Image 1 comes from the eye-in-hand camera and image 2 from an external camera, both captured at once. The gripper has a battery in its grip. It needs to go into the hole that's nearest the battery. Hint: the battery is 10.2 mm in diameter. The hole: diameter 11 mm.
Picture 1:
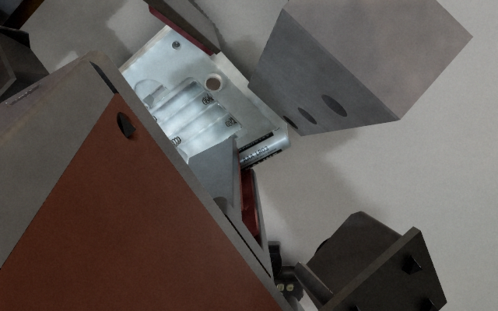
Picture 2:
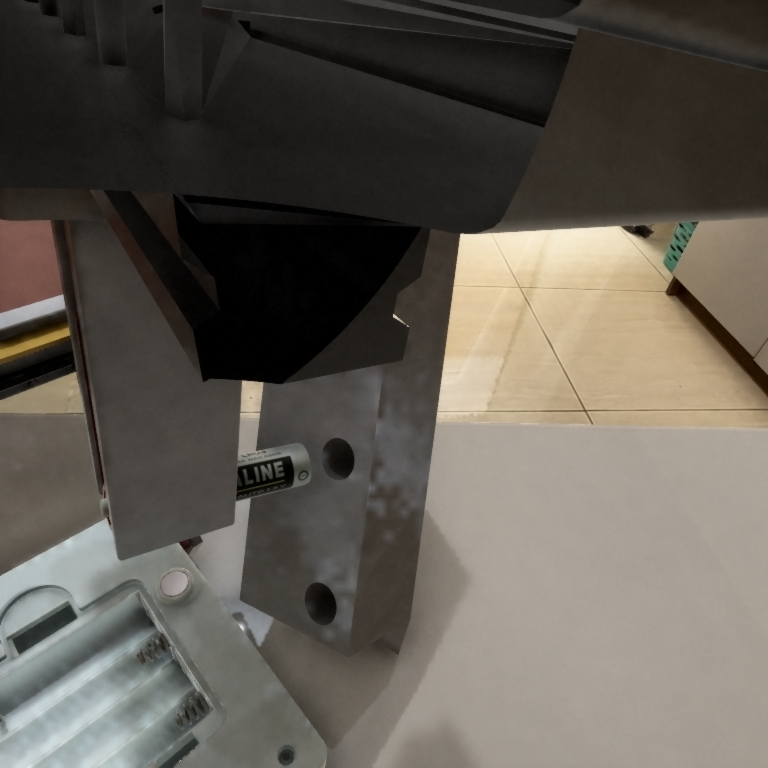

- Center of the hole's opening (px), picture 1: (307, 116)
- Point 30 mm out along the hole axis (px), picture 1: (261, 166)
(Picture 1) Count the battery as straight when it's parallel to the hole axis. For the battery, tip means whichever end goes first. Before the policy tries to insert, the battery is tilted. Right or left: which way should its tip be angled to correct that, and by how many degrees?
Left, 20.8 degrees
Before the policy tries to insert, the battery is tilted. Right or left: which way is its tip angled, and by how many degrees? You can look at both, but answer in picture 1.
Right, 20.8 degrees
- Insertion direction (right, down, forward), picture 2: [0.56, 0.02, 0.83]
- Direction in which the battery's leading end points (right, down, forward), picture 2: [0.82, -0.12, 0.56]
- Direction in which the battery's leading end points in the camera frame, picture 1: [0.88, -0.46, -0.13]
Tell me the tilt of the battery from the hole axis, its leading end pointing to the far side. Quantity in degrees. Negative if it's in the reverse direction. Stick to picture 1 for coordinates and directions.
-9.2
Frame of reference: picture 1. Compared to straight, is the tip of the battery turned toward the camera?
Yes
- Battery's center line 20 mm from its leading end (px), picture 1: (247, 156)
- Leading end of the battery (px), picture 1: (287, 135)
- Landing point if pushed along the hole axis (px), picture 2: (335, 458)
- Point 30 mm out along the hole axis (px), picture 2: (249, 472)
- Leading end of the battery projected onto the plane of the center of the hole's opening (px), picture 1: (306, 114)
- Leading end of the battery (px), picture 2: (303, 463)
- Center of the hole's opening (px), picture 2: (337, 459)
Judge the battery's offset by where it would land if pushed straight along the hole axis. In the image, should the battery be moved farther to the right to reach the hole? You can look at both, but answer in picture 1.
Yes
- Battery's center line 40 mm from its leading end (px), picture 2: (124, 503)
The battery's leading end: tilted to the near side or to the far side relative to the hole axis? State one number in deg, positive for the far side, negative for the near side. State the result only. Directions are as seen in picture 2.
-22.3
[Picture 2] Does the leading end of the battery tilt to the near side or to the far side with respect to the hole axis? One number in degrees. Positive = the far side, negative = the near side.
-22.3
